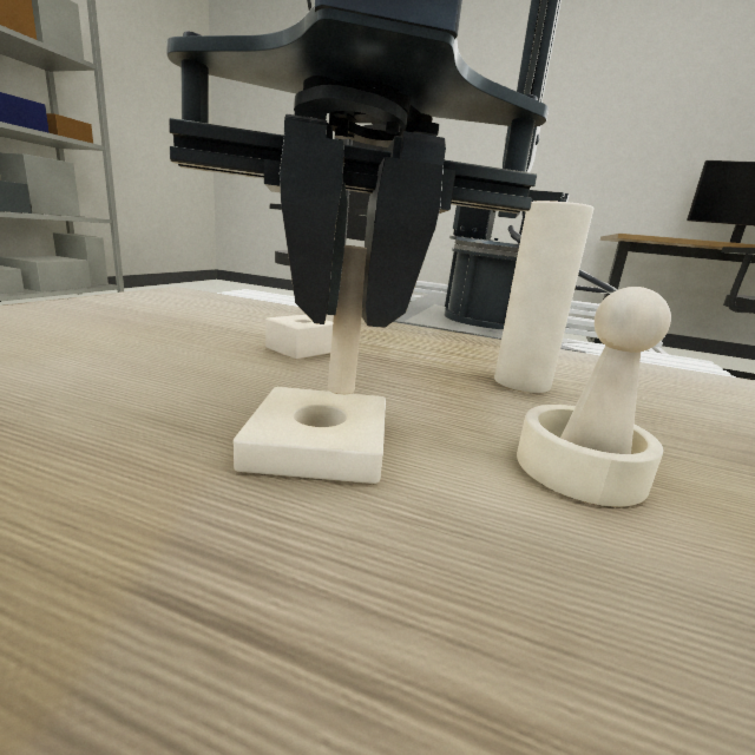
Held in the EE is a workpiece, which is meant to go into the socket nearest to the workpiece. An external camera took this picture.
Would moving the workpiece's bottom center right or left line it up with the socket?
Left

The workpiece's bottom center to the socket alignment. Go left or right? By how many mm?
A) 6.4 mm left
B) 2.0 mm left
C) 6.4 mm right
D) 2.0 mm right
A

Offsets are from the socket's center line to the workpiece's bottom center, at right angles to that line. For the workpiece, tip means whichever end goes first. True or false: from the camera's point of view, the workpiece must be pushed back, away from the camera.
False

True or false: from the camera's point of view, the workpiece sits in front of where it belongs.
False

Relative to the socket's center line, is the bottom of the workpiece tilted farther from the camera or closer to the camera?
Closer

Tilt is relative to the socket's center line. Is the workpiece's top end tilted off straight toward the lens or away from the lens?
Away from the lens, 4 degrees.
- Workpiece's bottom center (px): (340, 391)
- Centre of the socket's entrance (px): (320, 414)
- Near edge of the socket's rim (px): (318, 426)
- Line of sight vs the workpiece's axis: 73°
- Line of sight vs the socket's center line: 66°
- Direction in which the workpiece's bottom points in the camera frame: [-0.11, 0.96, 0.26]

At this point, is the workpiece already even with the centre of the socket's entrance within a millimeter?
No
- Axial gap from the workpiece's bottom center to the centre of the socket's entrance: 8.2 mm
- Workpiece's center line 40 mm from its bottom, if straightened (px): (349, 268)
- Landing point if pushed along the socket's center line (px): (339, 413)
